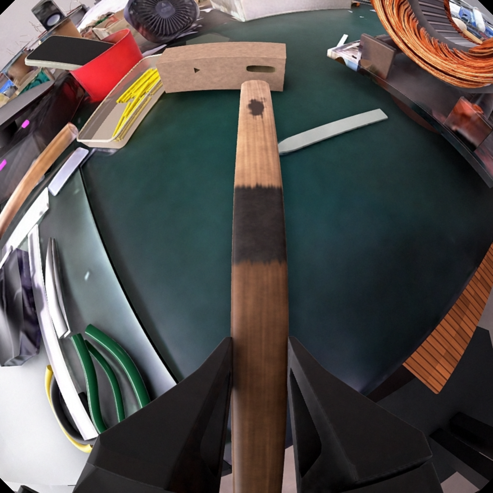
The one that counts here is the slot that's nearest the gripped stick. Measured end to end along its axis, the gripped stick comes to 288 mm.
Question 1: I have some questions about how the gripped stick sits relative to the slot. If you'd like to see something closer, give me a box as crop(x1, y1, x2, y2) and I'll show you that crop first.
crop(210, 30, 310, 130)
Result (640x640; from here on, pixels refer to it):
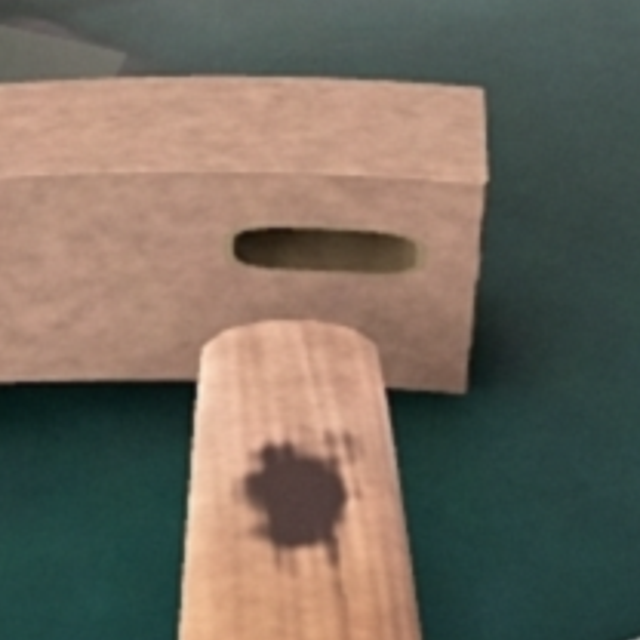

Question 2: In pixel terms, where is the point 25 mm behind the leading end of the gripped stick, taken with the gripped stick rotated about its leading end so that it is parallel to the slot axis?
(273, 437)

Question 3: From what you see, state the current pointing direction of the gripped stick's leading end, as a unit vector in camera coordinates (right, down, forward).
[0.00, -0.96, 0.28]

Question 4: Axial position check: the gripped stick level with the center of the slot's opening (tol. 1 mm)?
no

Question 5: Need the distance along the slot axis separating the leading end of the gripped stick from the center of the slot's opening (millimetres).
20.8

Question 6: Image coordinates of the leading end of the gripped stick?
(288, 325)

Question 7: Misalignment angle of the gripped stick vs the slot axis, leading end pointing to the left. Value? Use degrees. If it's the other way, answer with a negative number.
5.2

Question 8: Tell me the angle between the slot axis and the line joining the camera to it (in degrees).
31.2

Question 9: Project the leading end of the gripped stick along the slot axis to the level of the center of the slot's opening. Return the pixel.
(299, 248)

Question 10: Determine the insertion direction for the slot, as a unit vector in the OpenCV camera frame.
[0.10, -0.96, 0.26]

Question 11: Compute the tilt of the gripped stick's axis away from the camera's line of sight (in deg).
32.7

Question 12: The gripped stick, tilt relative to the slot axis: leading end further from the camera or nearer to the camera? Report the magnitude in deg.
1.8° further

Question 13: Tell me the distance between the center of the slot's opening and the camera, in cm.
22.4 cm

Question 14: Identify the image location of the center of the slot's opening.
(324, 250)

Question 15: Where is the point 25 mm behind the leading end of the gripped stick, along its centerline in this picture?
(292, 434)
